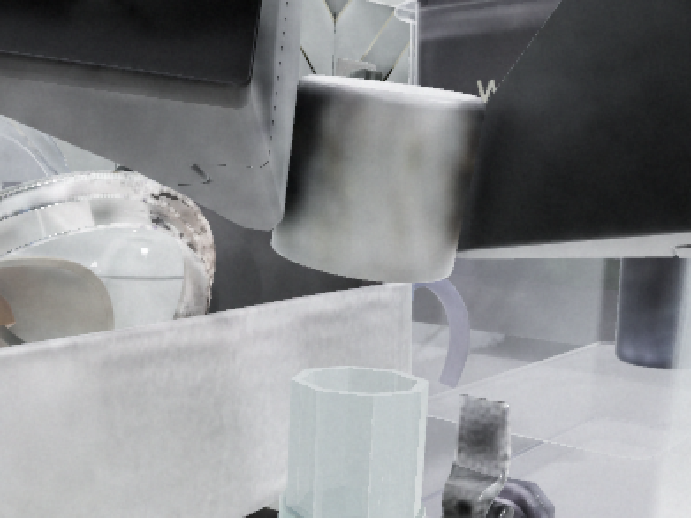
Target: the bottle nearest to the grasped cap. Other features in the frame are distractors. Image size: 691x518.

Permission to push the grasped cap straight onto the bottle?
Not yet. Swing the grasped cap's rear end 7 degrees left and 9 degrees away from the camera, pivoting on its leading end. Then guide it straight on.
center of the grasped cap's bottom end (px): (360, 257)
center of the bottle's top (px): (360, 380)
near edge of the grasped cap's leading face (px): (356, 279)
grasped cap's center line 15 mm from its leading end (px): (381, 138)
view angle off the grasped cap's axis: 77 degrees
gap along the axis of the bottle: 16 mm
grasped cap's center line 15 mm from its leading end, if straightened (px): (366, 136)
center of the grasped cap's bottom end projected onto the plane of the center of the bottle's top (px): (354, 379)
